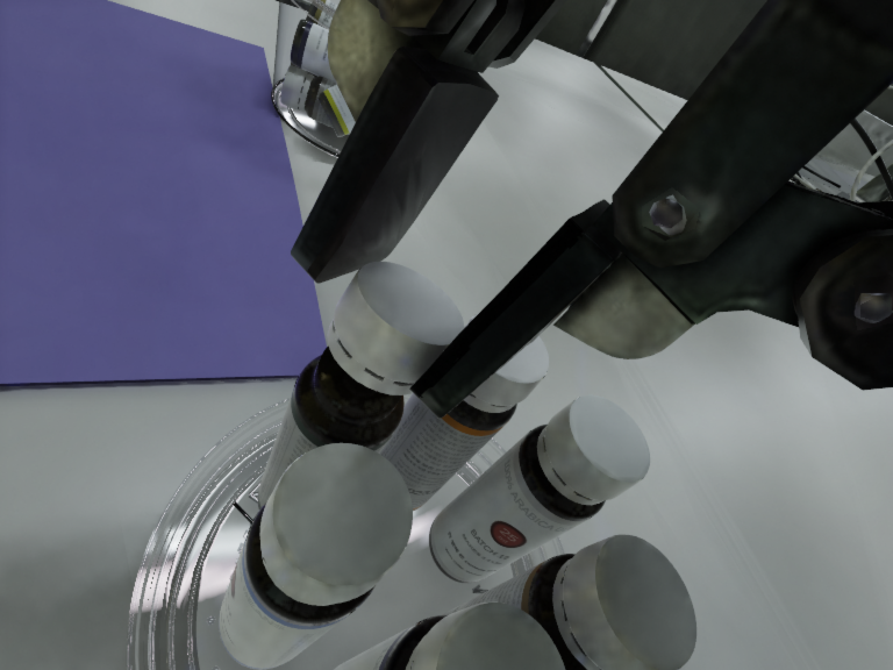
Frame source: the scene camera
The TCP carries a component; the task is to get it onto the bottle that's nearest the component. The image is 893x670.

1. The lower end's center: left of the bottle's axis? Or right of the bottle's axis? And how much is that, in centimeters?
0.1 cm right
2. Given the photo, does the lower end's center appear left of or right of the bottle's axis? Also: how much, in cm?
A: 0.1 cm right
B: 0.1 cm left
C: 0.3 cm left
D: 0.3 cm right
A
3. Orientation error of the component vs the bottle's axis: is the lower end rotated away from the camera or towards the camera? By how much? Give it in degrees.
12 degrees towards
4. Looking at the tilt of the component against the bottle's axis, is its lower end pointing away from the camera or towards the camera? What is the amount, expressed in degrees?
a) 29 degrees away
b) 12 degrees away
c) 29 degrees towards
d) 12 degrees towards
d
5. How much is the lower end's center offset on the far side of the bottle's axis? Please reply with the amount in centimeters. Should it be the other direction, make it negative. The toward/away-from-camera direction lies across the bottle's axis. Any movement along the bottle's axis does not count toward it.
-0.2
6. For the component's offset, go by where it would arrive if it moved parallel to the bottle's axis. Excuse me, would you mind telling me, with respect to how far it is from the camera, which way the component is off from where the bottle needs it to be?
Too near the camera
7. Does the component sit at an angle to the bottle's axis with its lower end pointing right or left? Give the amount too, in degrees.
4 degrees left
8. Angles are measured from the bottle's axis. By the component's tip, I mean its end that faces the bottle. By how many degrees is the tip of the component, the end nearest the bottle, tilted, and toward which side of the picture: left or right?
4° to the left
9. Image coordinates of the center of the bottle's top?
(364, 371)
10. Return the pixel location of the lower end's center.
(379, 352)
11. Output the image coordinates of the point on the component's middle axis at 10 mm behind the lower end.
(404, 314)
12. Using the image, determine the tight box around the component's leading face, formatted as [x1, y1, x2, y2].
[326, 313, 427, 395]
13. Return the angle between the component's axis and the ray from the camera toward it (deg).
53
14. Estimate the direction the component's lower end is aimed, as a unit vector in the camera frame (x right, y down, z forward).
[-0.51, 0.69, 0.51]
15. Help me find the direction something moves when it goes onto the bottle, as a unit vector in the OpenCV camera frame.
[-0.40, 0.61, 0.68]
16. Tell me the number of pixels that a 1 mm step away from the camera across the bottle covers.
3.9
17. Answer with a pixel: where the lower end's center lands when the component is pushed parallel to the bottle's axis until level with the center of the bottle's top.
(365, 379)
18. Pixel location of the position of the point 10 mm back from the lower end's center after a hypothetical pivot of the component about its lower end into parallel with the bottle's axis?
(397, 318)
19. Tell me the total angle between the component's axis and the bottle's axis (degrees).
13
